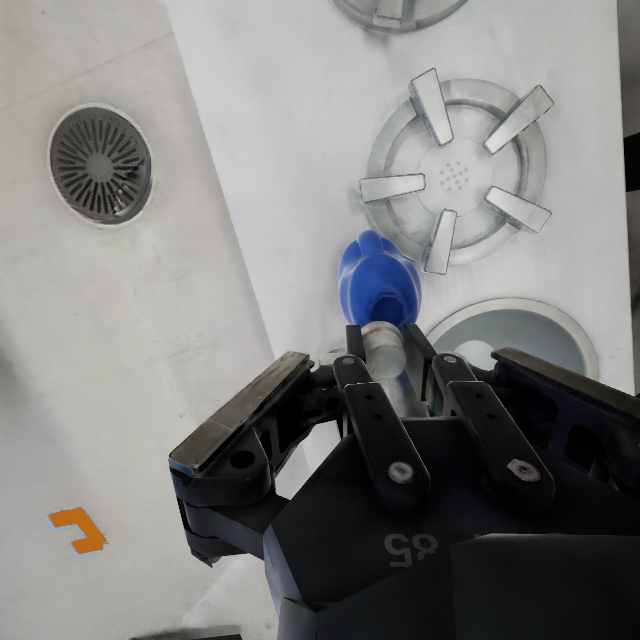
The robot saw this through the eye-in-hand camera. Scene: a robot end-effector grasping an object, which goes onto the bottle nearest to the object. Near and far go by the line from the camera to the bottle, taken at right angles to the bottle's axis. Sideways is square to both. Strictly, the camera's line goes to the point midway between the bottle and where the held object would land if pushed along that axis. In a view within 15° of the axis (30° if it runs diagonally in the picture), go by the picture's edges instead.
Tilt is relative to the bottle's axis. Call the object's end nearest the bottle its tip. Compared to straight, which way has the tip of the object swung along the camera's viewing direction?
Toward the camera
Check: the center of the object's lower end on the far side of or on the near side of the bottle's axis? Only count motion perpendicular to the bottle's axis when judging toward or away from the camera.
far side
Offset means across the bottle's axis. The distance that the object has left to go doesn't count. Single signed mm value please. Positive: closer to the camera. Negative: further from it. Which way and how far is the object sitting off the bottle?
-12.7
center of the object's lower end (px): [378, 342]
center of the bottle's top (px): [388, 312]
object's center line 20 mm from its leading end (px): [384, 359]
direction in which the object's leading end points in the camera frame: [0.02, -0.34, 0.94]
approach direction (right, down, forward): [0.08, -0.25, 0.96]
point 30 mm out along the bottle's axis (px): [396, 327]
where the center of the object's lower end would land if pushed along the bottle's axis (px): [378, 340]
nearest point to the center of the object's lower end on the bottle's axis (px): [389, 313]
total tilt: 5.9°
